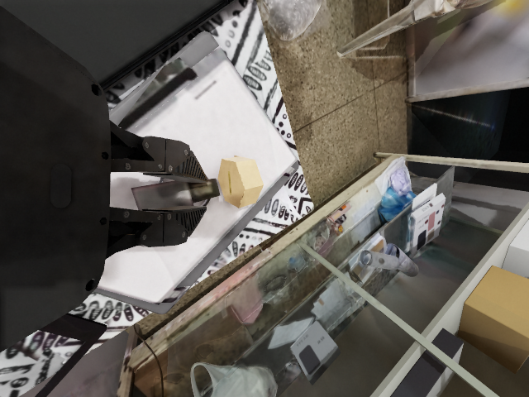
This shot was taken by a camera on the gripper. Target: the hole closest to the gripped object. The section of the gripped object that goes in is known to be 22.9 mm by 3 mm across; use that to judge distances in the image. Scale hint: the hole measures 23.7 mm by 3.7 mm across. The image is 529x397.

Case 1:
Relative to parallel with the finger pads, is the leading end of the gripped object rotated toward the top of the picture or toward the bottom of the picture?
Up
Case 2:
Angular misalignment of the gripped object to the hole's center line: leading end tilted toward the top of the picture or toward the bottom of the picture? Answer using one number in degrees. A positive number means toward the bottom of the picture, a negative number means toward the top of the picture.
0
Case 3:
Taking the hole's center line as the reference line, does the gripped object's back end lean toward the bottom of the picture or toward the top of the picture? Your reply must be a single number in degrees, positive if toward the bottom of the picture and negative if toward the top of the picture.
0
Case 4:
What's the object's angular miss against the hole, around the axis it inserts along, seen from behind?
11 degrees counterclockwise
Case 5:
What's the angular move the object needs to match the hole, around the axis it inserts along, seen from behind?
11 degrees clockwise
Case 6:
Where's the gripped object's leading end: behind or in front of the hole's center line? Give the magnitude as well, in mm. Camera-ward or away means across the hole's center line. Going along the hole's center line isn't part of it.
Hard to tell from this view: probably between 13 mm behind and 24 mm behind. I'd look again from closer, or from another side.
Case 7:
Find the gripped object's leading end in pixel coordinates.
[218, 186]
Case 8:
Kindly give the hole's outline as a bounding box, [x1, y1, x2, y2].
[228, 173, 231, 193]
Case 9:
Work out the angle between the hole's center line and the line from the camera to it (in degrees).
62
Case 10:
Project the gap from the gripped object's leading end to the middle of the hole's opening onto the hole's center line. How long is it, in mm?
8 mm
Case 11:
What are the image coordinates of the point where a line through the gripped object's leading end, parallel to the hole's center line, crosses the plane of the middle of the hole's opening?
[224, 185]
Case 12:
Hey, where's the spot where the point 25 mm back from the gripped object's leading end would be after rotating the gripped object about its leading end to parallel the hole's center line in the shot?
[198, 191]
